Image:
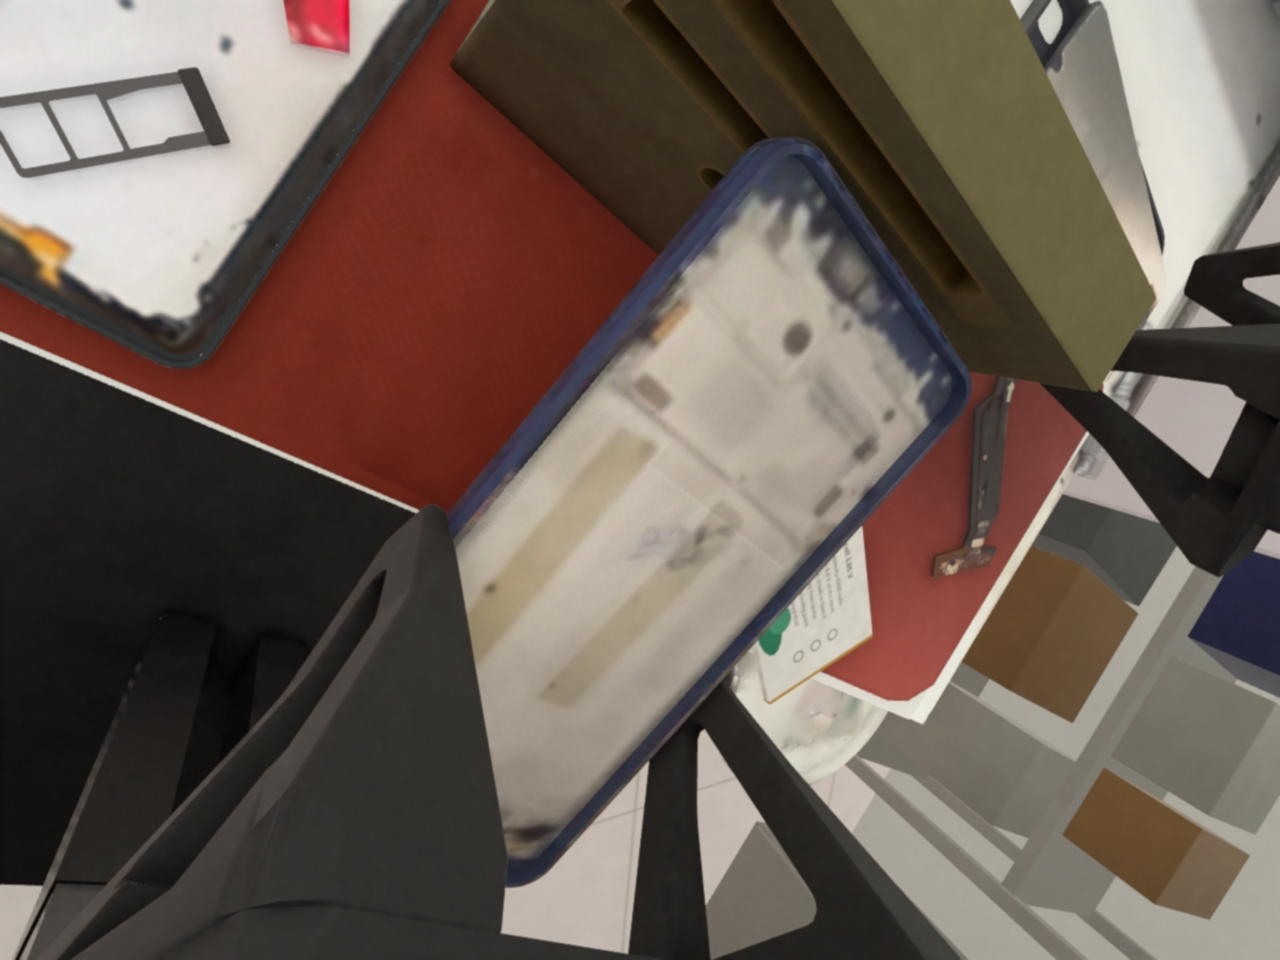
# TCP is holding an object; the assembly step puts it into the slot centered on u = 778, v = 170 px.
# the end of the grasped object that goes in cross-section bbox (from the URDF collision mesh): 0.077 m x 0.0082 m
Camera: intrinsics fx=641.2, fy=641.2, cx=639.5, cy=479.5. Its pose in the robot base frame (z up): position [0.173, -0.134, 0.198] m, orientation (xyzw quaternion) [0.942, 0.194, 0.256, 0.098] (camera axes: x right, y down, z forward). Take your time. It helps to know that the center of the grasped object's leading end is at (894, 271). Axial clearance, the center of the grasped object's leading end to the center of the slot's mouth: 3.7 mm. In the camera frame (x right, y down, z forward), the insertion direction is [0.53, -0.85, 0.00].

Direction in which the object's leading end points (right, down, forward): [0.65, -0.76, -0.10]
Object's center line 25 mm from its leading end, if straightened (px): (826, 379)
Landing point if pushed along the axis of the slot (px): (905, 255)

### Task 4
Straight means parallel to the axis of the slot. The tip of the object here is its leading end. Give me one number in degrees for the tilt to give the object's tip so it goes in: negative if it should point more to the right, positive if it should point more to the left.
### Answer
+9°

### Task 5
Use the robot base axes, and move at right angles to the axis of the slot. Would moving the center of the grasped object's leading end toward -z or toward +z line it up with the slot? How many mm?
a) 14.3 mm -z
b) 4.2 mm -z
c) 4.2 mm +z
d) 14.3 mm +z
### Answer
a

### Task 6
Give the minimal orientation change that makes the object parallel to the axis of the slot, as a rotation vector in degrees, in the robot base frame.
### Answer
[-9, 1, 4]

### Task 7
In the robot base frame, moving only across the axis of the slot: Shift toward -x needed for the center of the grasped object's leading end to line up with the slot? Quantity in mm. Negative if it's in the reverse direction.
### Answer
25.9

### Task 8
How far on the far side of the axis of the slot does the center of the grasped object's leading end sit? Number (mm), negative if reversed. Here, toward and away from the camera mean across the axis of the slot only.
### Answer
3.0

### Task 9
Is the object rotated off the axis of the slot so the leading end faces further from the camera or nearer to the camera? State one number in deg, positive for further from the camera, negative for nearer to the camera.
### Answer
-5

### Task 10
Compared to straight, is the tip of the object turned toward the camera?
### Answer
Yes

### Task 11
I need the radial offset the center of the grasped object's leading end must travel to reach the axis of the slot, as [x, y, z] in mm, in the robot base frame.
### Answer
[-25.9, 4.1, -14.3]

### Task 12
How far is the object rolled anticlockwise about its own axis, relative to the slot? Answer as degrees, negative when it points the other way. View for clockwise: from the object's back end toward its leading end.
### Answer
0

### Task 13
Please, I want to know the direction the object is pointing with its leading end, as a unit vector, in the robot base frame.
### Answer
[0.22, 0.96, 0.16]
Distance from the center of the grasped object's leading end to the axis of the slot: 29.8 mm
